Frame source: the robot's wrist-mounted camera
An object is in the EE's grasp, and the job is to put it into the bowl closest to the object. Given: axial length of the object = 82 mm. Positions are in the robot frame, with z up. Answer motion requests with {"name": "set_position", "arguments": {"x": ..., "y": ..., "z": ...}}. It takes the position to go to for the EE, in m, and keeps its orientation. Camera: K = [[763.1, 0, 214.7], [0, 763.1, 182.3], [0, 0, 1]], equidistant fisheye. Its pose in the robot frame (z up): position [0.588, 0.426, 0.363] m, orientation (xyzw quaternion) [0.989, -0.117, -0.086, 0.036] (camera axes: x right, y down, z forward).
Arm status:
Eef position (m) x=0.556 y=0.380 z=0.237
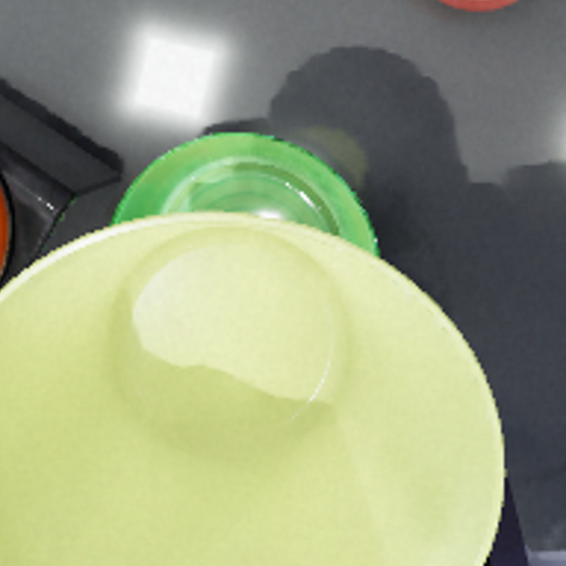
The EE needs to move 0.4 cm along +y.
{"name": "set_position", "arguments": {"x": 0.556, "y": 0.384, "z": 0.237}}
